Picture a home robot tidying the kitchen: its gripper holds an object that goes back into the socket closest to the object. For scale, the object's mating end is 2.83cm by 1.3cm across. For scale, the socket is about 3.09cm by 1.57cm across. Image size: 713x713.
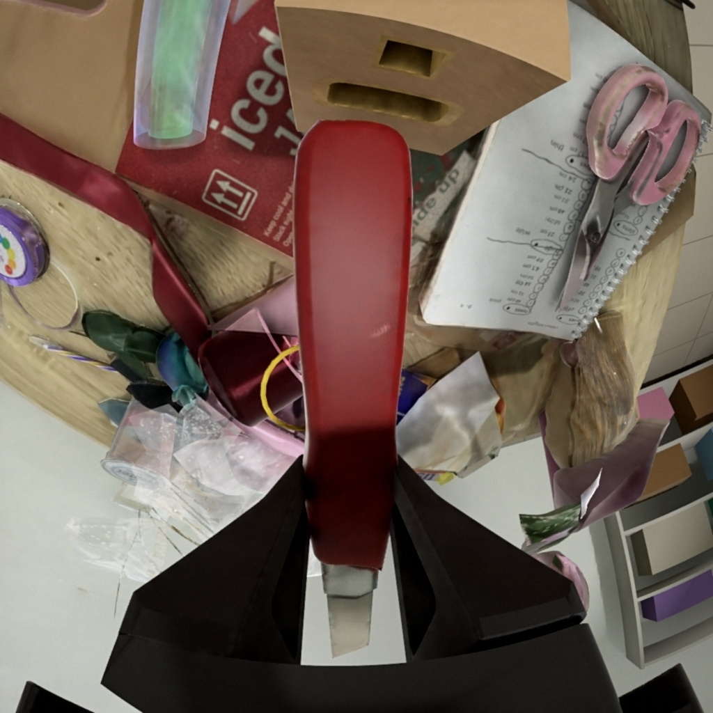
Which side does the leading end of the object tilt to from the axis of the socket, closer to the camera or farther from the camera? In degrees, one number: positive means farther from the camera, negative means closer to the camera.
1
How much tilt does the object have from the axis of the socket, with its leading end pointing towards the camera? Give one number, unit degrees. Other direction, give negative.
-1
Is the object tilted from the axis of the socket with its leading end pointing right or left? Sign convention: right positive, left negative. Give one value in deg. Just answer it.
-7
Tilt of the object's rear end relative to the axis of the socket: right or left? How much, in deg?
7 degrees right
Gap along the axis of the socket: 9 mm
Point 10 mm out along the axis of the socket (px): [382, 136]
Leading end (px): [352, 124]
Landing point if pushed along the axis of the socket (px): [357, 94]
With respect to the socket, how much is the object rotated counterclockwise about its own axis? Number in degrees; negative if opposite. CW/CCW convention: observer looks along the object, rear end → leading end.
-7
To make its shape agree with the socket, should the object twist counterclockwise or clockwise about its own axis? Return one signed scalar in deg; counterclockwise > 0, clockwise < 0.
7
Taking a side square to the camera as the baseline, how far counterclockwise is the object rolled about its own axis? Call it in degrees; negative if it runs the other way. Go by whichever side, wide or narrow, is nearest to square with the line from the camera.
-12
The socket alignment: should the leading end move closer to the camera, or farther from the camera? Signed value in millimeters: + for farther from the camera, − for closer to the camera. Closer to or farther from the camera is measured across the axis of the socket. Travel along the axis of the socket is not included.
3
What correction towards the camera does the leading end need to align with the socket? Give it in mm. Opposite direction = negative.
-3
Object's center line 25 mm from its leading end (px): [351, 220]
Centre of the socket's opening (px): [387, 102]
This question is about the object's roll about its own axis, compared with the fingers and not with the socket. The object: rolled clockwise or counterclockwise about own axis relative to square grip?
Clockwise
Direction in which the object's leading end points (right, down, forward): [0.01, -0.96, -0.28]
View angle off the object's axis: 69 degrees
